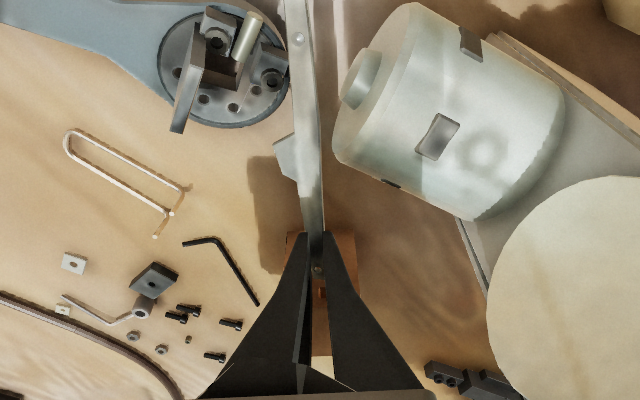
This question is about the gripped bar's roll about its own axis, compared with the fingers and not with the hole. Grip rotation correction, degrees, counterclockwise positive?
+14°

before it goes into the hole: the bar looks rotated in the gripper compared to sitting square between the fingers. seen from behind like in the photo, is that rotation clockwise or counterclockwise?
clockwise

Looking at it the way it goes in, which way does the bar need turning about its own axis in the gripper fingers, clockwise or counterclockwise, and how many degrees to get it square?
14° counterclockwise

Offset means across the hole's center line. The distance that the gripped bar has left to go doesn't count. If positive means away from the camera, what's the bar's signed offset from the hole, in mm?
+2 mm

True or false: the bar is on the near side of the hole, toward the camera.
False

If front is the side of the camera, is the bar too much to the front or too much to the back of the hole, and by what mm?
Too much to the back, 2 mm.

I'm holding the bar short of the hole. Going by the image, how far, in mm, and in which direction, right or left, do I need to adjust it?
4 mm, right

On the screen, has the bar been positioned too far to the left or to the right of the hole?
It has been positioned too far to the left.

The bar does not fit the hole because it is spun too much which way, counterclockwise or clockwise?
clockwise
